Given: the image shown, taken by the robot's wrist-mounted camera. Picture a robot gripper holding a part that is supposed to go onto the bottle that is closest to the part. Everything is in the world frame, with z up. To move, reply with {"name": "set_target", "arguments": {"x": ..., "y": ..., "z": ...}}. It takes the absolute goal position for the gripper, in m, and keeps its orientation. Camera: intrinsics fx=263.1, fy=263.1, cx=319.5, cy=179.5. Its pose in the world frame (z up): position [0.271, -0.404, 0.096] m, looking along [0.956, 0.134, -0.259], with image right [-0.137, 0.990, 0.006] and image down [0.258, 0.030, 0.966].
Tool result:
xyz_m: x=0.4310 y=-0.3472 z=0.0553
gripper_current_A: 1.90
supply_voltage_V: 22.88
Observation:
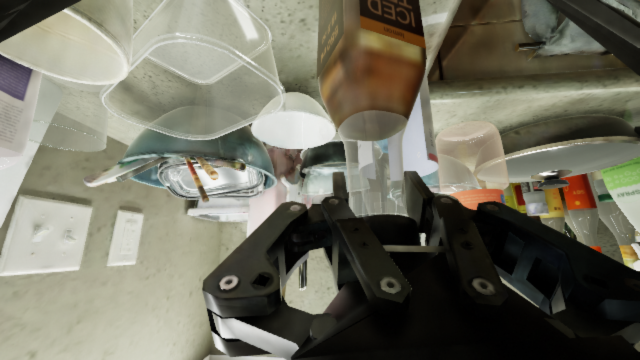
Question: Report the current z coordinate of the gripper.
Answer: 0.0553 m
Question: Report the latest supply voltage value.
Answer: 22.88 V
